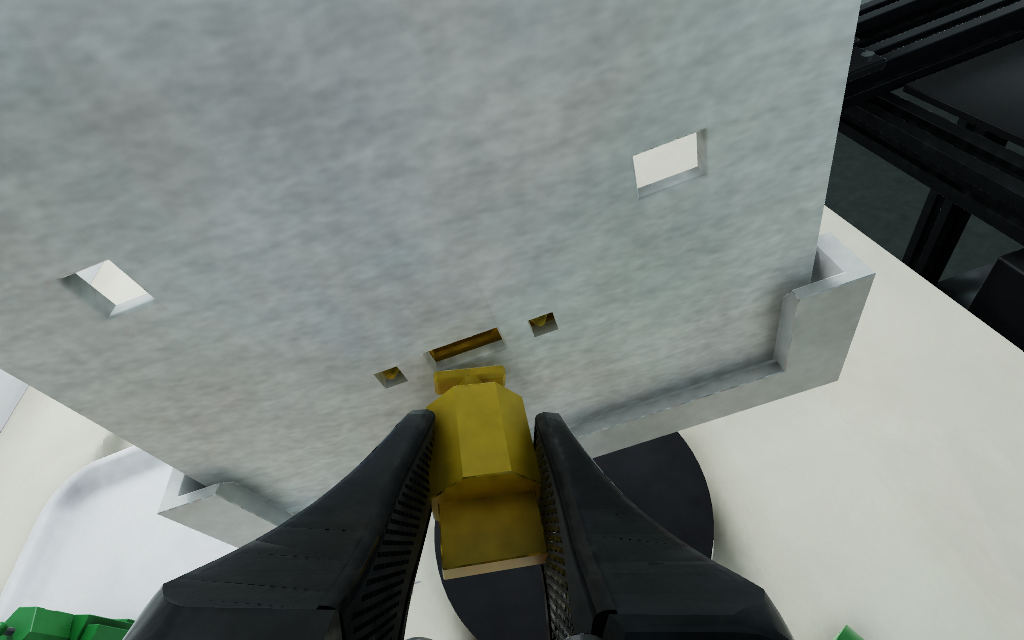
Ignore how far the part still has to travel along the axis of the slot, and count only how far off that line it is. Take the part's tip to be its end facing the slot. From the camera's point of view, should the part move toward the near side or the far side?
Toward the near side.

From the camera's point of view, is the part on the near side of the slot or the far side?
The far side.

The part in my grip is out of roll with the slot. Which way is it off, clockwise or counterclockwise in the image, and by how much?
Clockwise, by 20.3°.

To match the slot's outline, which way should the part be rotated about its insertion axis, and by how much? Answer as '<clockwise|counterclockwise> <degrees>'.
counterclockwise 20.3

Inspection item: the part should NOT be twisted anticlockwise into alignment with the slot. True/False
False
